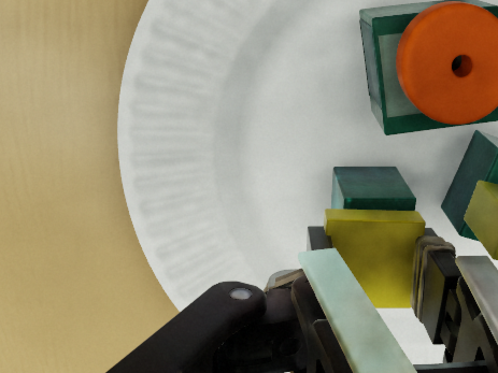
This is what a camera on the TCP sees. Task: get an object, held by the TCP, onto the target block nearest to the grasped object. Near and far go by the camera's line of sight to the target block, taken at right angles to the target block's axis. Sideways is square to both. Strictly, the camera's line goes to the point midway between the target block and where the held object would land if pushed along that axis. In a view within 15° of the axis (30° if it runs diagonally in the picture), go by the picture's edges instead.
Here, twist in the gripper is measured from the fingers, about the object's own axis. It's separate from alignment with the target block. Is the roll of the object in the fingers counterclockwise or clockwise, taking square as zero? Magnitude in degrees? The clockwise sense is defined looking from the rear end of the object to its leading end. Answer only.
1° clockwise
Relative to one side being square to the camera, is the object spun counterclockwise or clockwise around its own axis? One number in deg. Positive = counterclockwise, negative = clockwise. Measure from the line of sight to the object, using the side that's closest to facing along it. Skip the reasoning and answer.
-24
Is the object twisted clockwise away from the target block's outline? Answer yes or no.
Yes
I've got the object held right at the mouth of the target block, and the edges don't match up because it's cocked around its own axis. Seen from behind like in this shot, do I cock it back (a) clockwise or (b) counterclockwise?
b
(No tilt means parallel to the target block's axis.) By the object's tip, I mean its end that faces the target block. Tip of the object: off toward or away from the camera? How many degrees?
Away, 5°
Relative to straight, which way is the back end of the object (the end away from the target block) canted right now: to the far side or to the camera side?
Camera side
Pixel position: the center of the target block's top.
[376, 246]
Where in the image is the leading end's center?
[367, 253]
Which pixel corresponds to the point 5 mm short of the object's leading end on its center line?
[370, 260]
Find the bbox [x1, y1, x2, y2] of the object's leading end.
[317, 207, 419, 294]
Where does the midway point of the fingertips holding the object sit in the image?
[367, 255]
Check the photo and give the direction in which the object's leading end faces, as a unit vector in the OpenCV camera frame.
[0.04, -0.36, 0.93]
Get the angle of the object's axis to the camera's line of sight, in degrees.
28
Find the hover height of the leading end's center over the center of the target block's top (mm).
2.8
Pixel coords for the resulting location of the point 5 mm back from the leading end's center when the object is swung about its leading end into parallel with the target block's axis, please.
[370, 261]
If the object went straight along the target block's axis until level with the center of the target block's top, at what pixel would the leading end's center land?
[366, 249]
